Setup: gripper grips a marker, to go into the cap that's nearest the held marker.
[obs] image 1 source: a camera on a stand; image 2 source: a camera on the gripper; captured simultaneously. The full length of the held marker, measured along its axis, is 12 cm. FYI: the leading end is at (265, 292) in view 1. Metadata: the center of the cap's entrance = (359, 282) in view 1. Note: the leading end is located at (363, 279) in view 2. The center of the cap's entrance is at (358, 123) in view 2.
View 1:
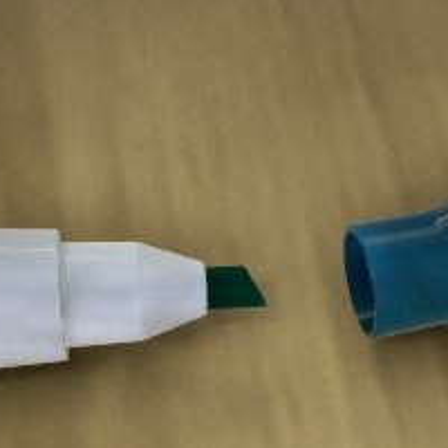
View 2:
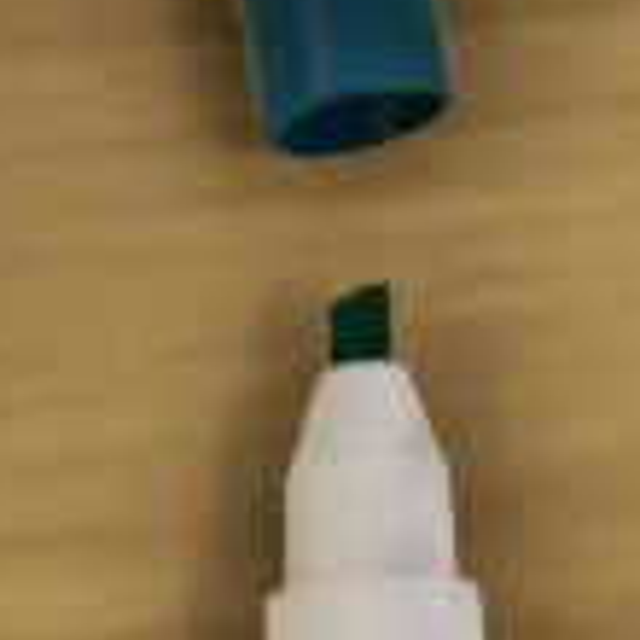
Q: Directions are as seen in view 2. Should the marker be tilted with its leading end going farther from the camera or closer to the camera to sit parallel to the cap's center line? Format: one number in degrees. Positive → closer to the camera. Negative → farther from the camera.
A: 5
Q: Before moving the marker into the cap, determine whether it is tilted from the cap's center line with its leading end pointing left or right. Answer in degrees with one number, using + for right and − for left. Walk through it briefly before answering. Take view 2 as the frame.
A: Leading end at (363, 279)
20 mm back along its center line: (374, 539)
If it were straight, that would be at (408, 538)
The difference has a component of 33.4 px left
At about 13.48 px/mm, that's 33.4 / 13.48 = 2.5 mm
Its tail end leans asin(2.5 / 20) = 7° that way, so its leading end points right
Answer: 7
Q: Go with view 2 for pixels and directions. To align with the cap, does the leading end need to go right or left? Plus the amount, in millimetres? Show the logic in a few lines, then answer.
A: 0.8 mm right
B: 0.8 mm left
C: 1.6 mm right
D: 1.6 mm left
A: Leading end at (363, 279), cap at (358, 123)
Gap along the axis ≈ 11.7 mm
Pushed straight in, it lands at (337, 128)
Its miss has a component of 21.5 px left
Scale that way ≈ 13.5 px/mm
Offset = 21.5 / 13.5 = 1.6 mm
Answer: C
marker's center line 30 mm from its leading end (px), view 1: (16, 304)
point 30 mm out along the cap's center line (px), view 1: (121, 331)
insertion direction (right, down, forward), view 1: [0.95, -0.21, 0.21]
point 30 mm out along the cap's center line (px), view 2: (425, 511)
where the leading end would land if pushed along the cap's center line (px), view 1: (355, 274)
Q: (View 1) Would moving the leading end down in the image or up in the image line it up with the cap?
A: down
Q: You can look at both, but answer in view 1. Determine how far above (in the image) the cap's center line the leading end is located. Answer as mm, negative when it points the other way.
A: 1.2
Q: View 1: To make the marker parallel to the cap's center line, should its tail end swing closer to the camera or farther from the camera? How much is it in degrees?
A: closer, 1 degree
